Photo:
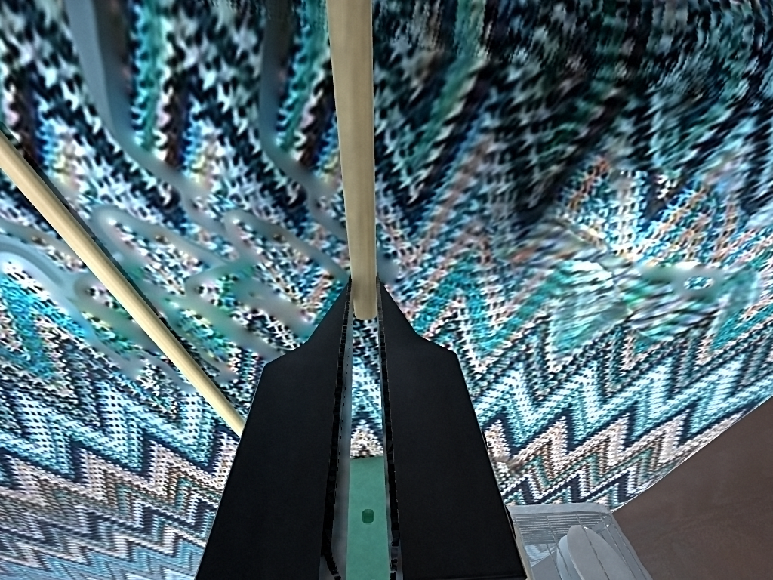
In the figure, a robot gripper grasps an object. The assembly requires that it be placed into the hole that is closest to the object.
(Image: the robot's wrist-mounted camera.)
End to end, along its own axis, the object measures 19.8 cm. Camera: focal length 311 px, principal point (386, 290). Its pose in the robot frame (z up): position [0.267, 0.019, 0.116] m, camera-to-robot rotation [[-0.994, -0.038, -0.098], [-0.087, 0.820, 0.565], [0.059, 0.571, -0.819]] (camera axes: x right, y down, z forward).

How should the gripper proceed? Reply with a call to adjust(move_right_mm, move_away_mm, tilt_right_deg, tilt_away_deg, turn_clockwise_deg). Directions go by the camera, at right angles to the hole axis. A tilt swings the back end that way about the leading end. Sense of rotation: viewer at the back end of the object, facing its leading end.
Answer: adjust(-3.2, 6.6, 1, 7, 0)
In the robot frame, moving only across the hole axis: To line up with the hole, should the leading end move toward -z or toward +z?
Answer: -z
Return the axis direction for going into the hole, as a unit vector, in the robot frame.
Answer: [-0.08, 1.00, 0.00]
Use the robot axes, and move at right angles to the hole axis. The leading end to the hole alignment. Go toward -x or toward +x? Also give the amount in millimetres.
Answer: 3.5 mm +x
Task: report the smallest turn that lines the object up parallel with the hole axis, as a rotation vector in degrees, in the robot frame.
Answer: [7, 1, 0]
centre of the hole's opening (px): (367, 516)
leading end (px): (365, 314)
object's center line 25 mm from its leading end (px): (361, 237)
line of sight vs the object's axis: 44 deg
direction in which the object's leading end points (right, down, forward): [-0.01, 0.74, 0.67]
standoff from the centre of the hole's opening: 156.4 mm
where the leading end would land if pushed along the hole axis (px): (374, 528)
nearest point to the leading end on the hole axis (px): (353, 300)
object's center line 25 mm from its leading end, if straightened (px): (362, 230)
